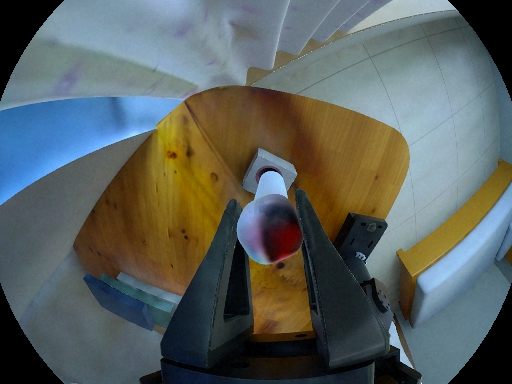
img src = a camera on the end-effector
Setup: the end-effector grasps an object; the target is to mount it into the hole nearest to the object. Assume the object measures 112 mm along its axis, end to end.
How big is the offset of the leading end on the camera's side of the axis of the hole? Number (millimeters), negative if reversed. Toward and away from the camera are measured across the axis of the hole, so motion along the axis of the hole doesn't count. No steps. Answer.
5.0
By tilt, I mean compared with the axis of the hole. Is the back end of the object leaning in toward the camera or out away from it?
toward
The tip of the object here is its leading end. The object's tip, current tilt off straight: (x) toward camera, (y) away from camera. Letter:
y
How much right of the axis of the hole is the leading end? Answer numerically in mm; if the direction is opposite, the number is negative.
2.4
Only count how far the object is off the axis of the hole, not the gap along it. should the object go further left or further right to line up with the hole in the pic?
further left
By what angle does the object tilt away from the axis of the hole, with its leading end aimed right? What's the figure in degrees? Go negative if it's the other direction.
1
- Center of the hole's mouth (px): [269, 178]
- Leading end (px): [271, 182]
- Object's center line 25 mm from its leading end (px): [272, 189]
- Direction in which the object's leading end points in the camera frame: [0.08, -0.29, 0.96]
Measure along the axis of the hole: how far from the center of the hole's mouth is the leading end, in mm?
Can't tell exactly from this far: probably 20 to 42 mm. A closer look would help.
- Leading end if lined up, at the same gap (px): [269, 187]
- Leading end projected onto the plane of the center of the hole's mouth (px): [270, 173]
